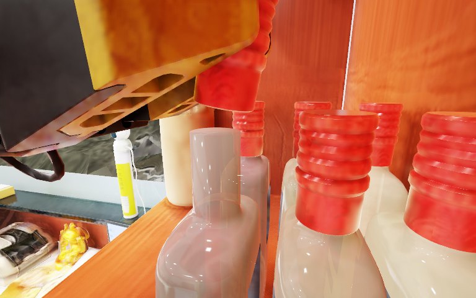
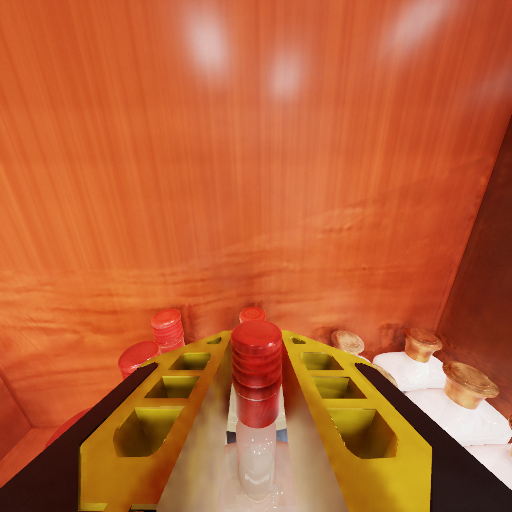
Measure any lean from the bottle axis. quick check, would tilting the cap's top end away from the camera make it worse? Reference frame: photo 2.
yes
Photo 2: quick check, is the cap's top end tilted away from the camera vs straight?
yes
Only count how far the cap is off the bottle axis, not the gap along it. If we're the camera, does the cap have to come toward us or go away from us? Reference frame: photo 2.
toward us
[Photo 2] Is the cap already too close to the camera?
No
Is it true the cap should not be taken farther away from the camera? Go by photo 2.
Yes
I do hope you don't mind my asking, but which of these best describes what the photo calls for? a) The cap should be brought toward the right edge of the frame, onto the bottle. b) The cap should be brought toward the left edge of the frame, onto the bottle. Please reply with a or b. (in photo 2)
b
